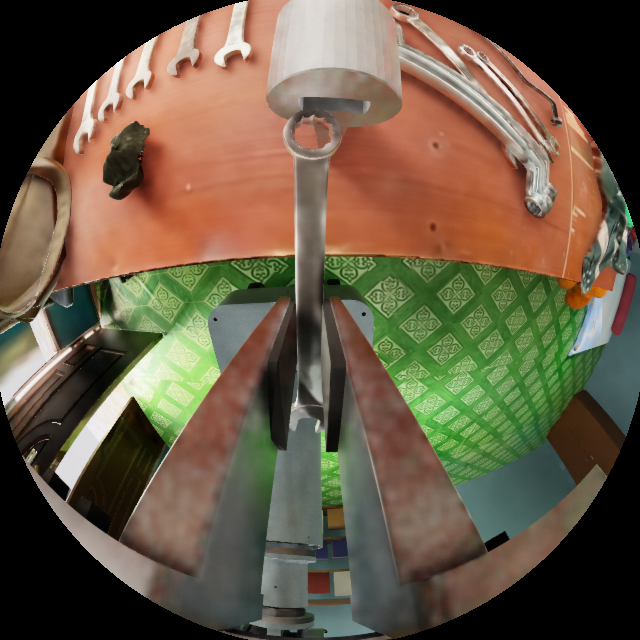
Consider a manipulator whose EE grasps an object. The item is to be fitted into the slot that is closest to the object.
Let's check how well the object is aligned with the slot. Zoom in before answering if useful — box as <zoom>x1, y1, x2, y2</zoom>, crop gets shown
<zoom>160, 50, 460, 350</zoom>
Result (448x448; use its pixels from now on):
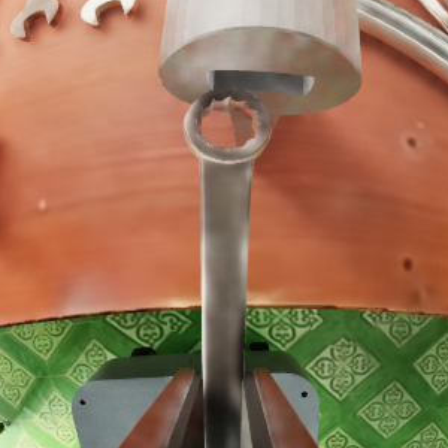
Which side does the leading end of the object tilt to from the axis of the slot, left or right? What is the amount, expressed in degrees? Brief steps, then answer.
Leading end at (228, 92)
50 mm back along its center line: (223, 290)
If it were straight, that would be at (221, 291)
The difference has a component of 1.7 px right
At about 4.27 px/mm, that's 1.7 / 4.27 = 0.4 mm
Its back end leans asin(0.4 / 50) = 0° that way
Answer: 0 deg
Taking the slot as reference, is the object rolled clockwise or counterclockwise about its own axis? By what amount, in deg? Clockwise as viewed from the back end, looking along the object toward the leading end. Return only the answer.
5 deg clockwise
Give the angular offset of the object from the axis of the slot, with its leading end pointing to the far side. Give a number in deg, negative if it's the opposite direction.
-1
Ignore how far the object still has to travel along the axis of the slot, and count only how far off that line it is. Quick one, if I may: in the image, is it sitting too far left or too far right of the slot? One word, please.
left
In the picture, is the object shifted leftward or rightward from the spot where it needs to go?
It's shifted leftward.
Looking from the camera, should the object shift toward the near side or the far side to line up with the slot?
Near side
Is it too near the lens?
No
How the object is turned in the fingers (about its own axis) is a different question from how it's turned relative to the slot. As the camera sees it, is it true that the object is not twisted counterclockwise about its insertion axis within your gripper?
Yes
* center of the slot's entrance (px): (259, 81)
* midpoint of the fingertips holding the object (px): (223, 419)
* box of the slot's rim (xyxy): [205, 70, 316, 95]
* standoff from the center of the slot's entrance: 2.1 mm
